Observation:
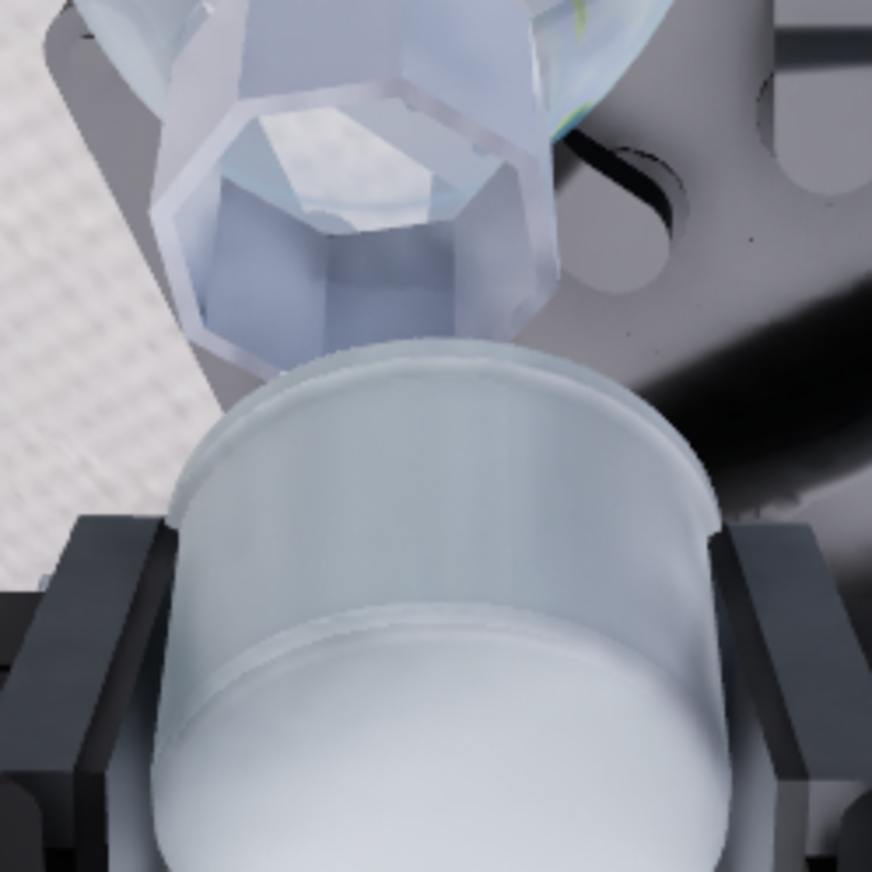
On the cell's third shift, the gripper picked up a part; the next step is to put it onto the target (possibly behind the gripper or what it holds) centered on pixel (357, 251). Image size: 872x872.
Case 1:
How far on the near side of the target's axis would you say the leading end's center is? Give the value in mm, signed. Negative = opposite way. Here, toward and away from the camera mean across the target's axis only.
-9.0
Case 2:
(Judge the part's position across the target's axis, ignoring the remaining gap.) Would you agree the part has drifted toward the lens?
No
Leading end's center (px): (443, 549)
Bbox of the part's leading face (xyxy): [164, 335, 720, 737]
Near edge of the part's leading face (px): (451, 334)
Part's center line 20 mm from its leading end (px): (441, 805)
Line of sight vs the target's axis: 37°
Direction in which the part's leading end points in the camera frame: [0.00, -0.61, 0.79]
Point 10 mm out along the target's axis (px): (352, 348)
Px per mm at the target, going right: 15.4
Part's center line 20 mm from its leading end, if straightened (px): (443, 802)
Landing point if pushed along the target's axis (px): (443, 360)
